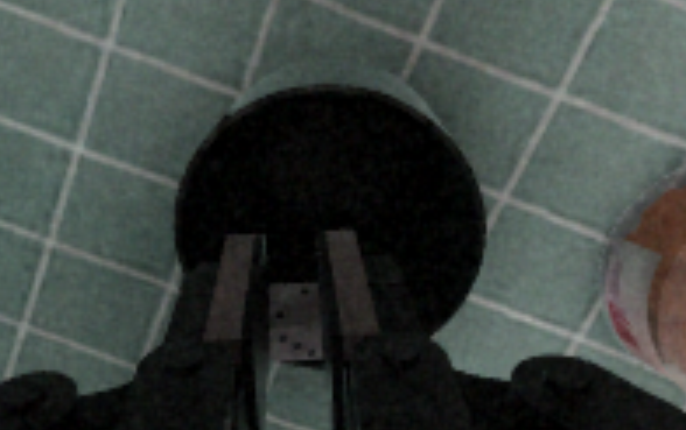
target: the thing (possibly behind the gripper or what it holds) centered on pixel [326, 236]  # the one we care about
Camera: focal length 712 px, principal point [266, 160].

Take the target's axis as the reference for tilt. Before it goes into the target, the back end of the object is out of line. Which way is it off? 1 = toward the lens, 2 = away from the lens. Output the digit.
2
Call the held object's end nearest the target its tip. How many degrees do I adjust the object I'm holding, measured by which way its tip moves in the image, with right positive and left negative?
7°
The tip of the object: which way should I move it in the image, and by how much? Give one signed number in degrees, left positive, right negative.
-7°
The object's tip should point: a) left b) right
b
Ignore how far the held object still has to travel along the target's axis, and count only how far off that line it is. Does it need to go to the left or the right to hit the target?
right
